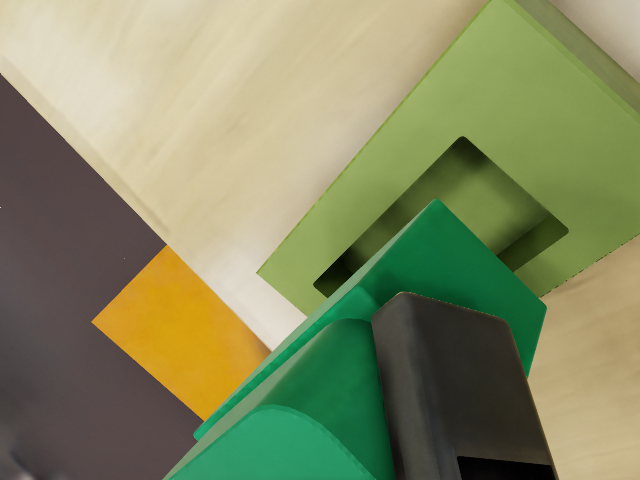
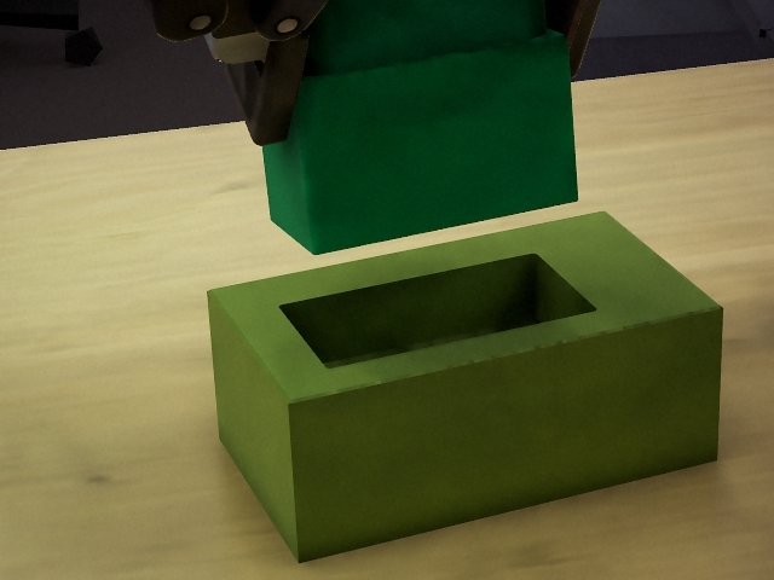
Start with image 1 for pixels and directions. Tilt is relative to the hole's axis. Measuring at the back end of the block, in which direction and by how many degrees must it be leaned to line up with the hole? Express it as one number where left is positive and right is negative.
-7°
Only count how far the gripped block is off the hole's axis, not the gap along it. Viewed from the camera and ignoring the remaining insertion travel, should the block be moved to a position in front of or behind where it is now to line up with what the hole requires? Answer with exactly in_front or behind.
in_front
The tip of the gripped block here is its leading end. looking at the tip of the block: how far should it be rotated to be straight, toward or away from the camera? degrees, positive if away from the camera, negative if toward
-3°
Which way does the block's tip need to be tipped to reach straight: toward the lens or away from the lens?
Toward the lens, by 3°.
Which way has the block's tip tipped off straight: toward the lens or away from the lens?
Away from the lens, by 3°.
